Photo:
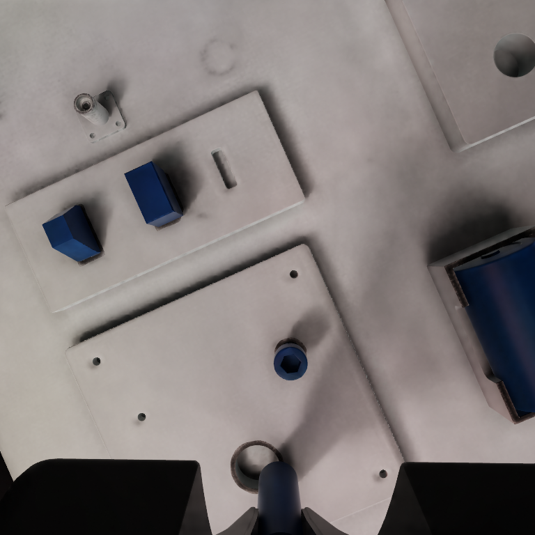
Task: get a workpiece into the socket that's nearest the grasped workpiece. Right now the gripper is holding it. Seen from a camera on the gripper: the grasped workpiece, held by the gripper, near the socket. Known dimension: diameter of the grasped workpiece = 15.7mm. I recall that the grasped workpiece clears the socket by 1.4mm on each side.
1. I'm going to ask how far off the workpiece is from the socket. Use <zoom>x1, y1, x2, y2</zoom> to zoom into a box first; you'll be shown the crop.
<zoom>200, 395, 340, 535</zoom>
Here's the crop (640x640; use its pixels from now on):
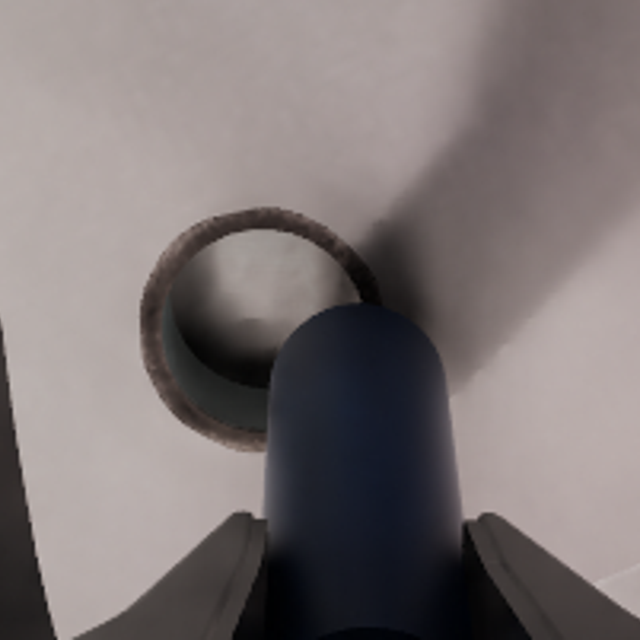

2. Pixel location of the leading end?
(358, 390)

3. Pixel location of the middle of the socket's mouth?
(263, 331)

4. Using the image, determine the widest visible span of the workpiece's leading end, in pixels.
179

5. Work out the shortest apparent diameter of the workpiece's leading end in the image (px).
176

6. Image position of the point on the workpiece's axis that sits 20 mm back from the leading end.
(362, 510)

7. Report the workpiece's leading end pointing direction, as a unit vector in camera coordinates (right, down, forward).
[0.01, 0.01, 1.00]

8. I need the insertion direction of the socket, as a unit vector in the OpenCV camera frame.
[0.02, -0.01, 1.00]

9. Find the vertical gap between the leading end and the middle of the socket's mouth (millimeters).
4

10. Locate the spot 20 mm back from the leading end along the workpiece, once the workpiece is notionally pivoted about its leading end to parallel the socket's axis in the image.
(359, 516)

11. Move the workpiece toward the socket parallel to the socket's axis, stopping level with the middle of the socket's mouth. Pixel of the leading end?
(358, 365)

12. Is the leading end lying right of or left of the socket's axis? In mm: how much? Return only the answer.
9 mm right

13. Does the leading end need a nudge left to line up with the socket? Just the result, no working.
yes

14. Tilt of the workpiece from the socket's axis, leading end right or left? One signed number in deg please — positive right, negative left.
-1

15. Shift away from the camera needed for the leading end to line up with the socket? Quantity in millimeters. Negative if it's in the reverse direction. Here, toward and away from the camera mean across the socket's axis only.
-3

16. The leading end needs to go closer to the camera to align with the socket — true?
yes
